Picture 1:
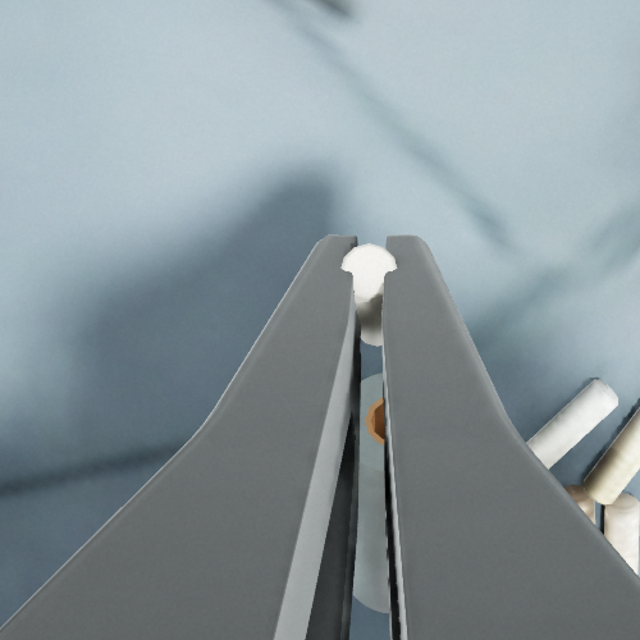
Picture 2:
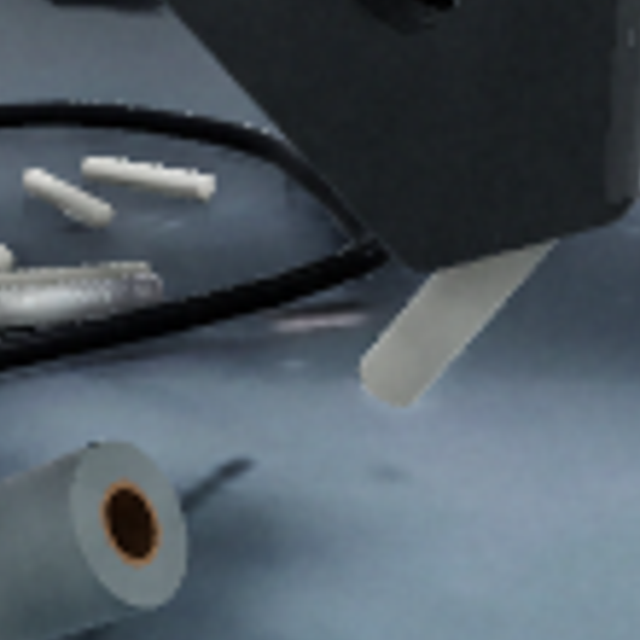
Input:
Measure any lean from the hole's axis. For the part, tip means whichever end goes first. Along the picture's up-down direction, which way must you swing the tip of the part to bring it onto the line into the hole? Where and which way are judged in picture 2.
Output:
Upward
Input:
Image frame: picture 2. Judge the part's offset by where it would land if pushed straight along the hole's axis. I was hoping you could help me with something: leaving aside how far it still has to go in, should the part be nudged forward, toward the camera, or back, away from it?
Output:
forward
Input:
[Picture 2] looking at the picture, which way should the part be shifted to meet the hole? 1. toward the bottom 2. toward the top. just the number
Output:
1
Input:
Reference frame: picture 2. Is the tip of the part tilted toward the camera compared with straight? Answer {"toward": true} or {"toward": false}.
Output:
{"toward": false}
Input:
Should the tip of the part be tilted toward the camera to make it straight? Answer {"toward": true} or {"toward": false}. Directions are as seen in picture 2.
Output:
{"toward": true}
